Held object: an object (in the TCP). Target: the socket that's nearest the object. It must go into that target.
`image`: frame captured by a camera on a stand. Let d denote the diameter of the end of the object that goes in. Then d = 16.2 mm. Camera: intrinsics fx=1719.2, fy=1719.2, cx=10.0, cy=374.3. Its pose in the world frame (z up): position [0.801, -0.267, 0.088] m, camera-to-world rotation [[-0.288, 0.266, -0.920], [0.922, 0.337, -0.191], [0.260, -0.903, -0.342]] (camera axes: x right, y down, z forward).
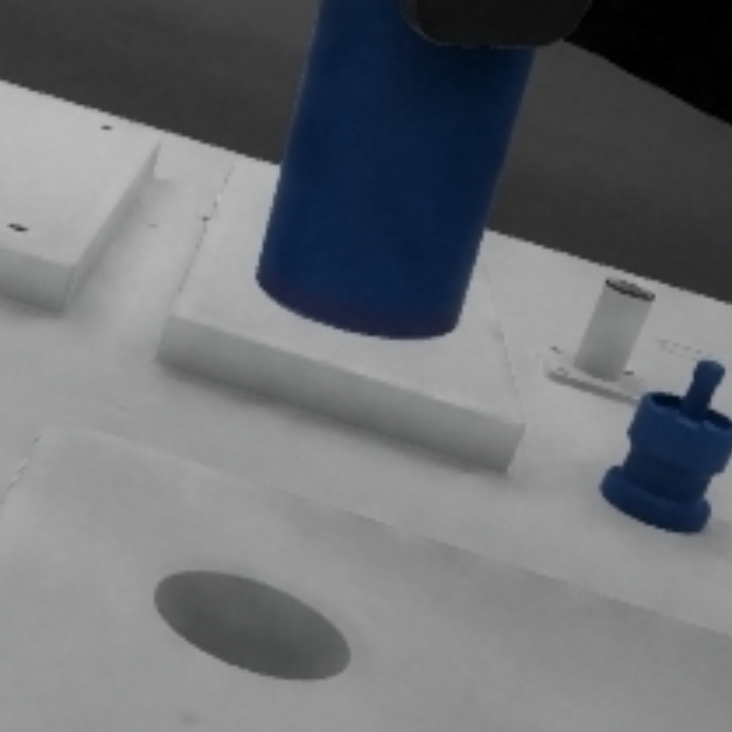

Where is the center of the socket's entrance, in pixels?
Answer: [252, 622]

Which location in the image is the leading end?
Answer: [354, 304]

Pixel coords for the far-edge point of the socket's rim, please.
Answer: [266, 583]

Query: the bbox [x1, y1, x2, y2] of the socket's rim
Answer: [156, 570, 349, 679]

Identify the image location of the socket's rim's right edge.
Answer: [350, 659]

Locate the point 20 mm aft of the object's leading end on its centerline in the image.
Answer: [421, 53]

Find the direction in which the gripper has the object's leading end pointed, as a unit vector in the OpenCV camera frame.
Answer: [-0.18, 0.92, 0.36]

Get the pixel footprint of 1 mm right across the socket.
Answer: 12.2

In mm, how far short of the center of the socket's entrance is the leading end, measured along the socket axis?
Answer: 28.2 mm

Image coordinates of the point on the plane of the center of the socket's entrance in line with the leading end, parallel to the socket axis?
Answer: [244, 611]

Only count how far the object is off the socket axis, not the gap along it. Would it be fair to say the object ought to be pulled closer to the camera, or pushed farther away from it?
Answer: pulled

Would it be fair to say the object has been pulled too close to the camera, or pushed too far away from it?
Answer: pushed

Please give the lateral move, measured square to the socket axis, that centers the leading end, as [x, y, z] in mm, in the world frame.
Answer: [1.4, 1.0, 0.0]

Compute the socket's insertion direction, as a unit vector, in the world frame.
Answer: [0.00, 0.00, -1.00]

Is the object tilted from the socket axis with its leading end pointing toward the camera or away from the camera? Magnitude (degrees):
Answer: Away, 2 degrees

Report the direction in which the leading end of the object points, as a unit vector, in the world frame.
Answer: [-0.03, 0.08, -1.00]

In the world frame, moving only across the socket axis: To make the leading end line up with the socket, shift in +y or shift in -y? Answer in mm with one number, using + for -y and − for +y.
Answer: -1.0

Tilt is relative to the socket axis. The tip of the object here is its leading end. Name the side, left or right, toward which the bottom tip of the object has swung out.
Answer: right

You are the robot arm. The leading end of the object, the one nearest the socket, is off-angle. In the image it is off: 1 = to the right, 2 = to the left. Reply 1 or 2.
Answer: 1
